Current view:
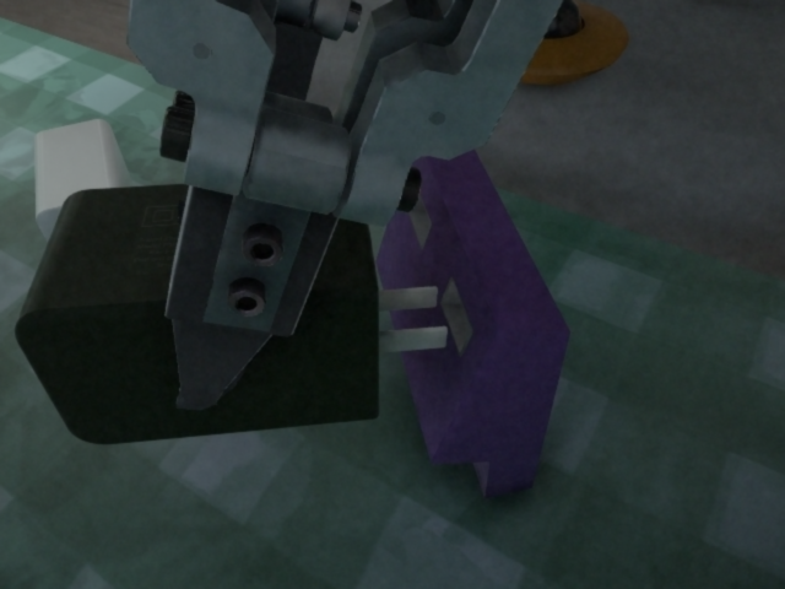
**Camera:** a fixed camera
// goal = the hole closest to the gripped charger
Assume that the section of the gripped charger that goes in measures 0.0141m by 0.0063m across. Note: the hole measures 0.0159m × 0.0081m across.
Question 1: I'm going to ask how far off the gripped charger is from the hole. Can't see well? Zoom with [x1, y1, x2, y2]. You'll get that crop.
[290, 210, 540, 460]
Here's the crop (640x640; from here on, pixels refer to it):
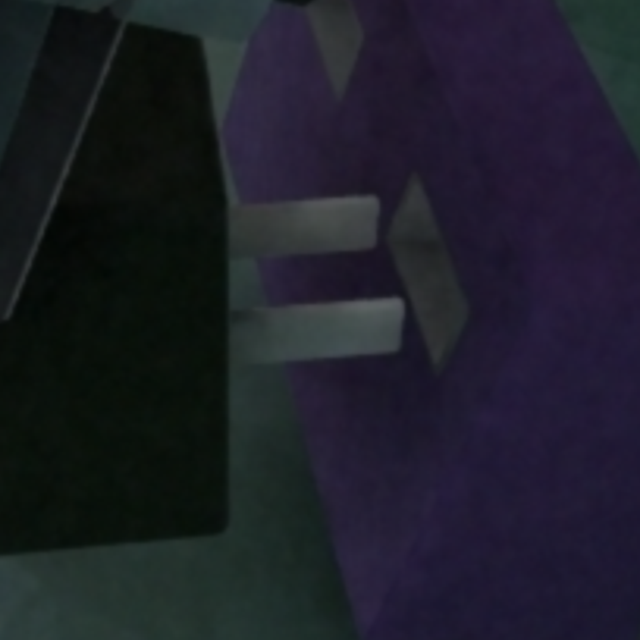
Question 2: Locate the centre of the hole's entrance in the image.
(425, 271)
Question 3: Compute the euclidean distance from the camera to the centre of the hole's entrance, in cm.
15.3 cm
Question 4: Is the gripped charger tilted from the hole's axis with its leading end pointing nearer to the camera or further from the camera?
nearer
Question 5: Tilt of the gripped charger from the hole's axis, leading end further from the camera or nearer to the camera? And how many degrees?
nearer, 13°
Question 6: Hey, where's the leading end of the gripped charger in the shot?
(389, 271)
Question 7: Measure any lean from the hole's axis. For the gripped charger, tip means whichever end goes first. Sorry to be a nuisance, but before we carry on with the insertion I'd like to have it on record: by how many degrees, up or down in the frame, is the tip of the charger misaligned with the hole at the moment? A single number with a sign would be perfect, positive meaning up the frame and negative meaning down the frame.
+6°
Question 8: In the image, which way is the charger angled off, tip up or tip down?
Tip up
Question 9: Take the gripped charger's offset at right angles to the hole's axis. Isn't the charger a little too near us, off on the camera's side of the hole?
Yes
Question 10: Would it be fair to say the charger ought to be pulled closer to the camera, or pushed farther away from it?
pushed
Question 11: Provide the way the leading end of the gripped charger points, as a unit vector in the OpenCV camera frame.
[0.99, -0.08, 0.09]
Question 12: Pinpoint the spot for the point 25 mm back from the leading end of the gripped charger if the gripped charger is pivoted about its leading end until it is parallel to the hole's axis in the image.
(113, 262)
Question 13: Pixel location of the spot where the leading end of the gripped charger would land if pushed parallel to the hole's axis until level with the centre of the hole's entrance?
(433, 272)
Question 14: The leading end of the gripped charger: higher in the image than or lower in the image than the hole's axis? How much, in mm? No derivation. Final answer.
lower, 0.1 mm
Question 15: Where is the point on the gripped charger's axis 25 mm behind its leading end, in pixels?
(106, 294)
